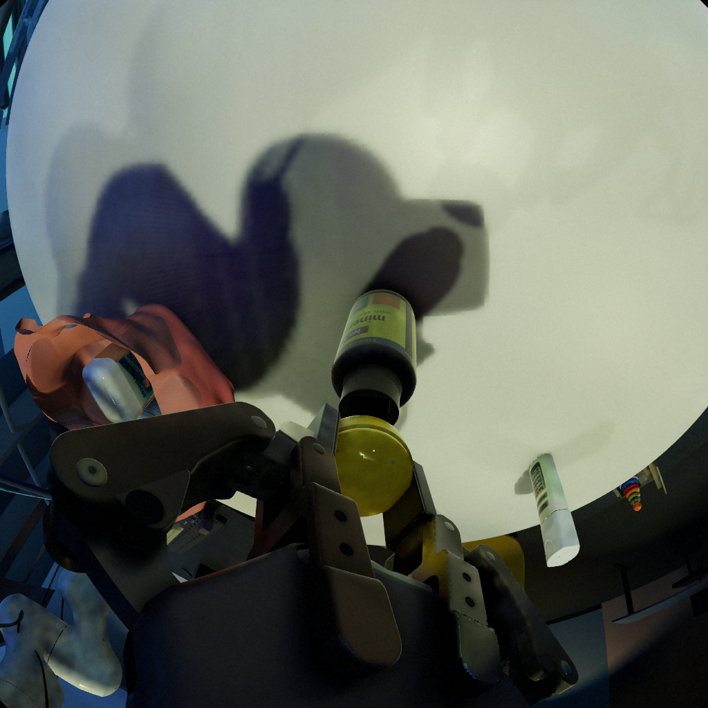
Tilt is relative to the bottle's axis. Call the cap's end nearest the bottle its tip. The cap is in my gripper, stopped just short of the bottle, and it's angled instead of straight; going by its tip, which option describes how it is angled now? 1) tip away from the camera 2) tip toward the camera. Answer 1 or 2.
1
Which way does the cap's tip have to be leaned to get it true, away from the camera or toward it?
Toward
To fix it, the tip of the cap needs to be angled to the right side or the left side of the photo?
It needs to be angled to the right side.
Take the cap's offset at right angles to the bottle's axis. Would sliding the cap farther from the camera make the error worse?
No
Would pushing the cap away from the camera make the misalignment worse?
No
